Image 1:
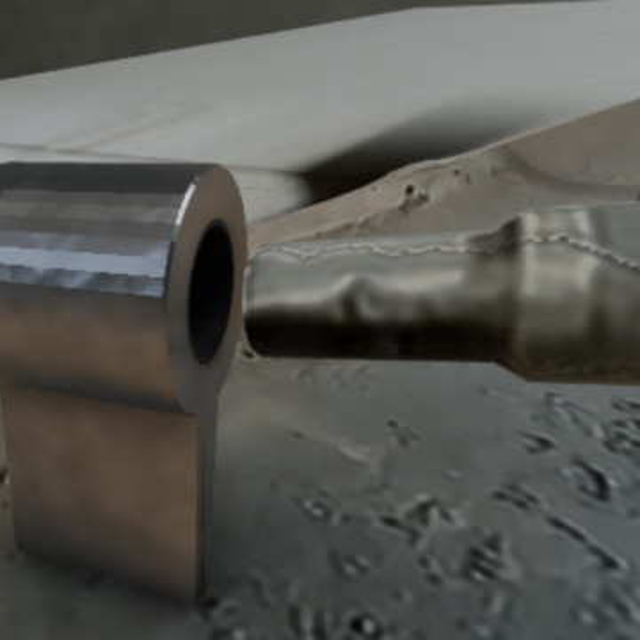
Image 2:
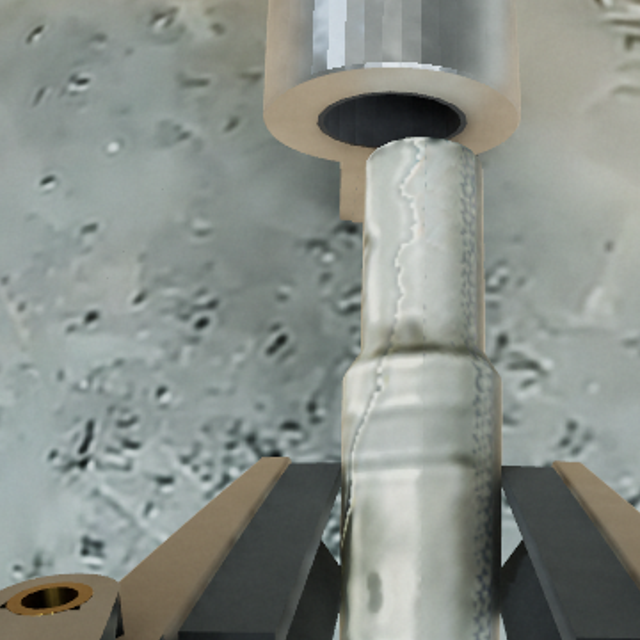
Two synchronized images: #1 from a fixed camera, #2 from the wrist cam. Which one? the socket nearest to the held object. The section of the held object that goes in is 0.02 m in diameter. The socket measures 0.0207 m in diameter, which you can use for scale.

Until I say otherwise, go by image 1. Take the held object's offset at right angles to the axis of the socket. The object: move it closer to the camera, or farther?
Closer
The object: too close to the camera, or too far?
Too far
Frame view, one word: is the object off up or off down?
down
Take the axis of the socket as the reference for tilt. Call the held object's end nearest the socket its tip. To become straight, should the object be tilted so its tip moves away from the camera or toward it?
It should be tilted so its tip moves toward the camera.
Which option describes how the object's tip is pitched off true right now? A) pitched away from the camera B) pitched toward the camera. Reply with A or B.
A
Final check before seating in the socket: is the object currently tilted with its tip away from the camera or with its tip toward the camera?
It is tilted with its tip 3° away from the camera.
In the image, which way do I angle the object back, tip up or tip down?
Tip up
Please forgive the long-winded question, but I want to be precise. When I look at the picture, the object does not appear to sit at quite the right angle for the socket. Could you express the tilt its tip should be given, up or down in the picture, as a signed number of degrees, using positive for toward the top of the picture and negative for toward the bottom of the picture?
+6°
